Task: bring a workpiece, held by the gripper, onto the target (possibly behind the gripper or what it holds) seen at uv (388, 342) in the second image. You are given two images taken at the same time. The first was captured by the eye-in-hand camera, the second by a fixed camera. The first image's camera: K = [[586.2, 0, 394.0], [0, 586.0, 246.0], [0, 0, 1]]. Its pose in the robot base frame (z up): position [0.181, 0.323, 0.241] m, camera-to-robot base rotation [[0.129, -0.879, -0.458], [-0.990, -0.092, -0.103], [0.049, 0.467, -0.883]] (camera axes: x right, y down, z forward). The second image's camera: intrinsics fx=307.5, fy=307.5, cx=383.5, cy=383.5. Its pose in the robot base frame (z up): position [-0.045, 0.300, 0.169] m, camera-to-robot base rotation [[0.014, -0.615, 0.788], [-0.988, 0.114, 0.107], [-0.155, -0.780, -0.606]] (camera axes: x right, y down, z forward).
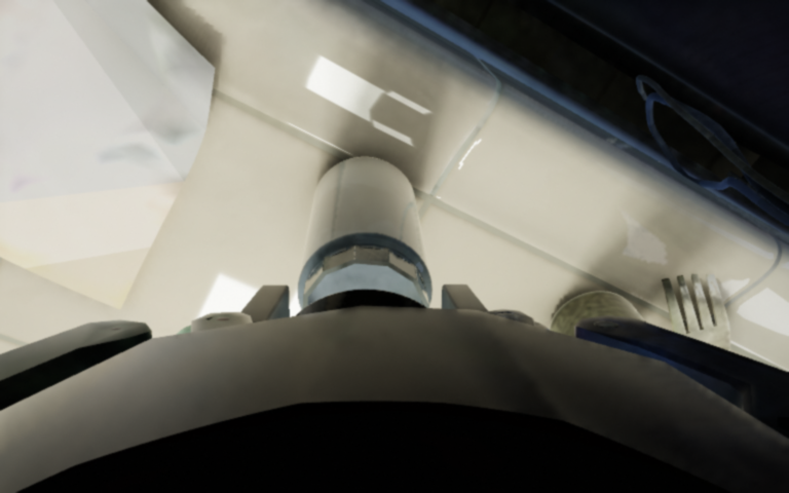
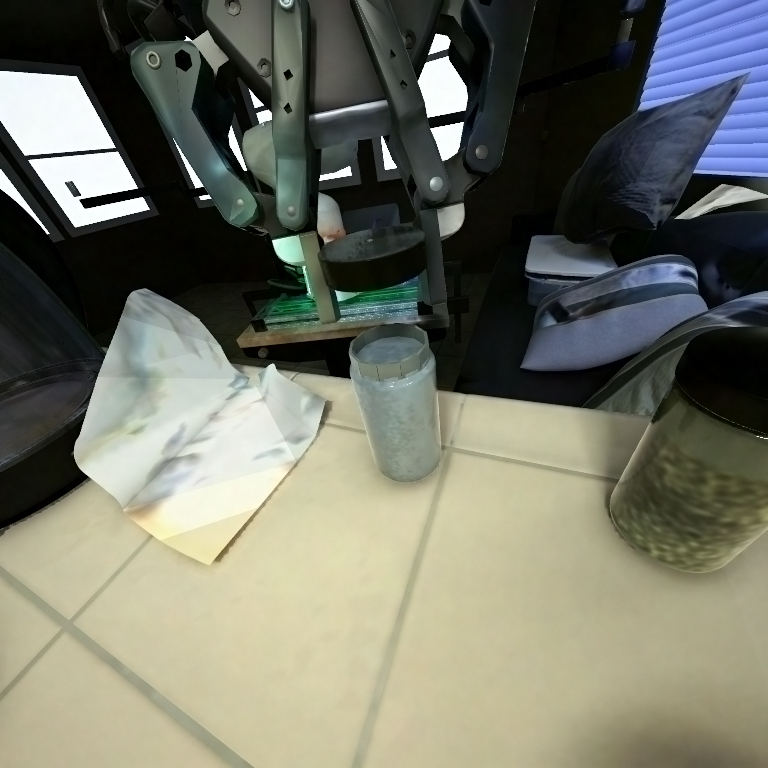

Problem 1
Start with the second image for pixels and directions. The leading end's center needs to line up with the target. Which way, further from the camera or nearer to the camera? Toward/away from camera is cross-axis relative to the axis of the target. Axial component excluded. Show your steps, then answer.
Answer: The second image: leading end at x=375, y=271, target at x=388, y=342
The first image: leading end at x=365, y=364, target at x=365, y=315
Let g be the gap along the axis, d the offset away from the second image's camera, and s the offset to the right in the second image
s ≈ -0.2 mm
In the second image it looks 30.7 mm out along the axis: 0.87 g + 0.5 d = 30.7
In the first image it looks 11.9 mm out along the axis: 0.57 g - 0.82 d + 0.02 s = 11.9
Solving: g = 31.2 mm, d = 7.2 mm
So: nearer
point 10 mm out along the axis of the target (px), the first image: x=365, y=335
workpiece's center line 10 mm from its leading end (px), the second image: x=371, y=246
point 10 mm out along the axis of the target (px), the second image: x=385, y=323
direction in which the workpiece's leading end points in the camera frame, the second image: [0.17, 0.77, 0.62]
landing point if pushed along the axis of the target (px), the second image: x=386, y=335
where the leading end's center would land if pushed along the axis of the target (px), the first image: x=365, y=294
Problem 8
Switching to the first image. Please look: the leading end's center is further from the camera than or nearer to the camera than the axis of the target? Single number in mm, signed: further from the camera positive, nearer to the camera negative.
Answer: -7.1
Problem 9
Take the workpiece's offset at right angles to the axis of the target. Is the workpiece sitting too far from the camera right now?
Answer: No
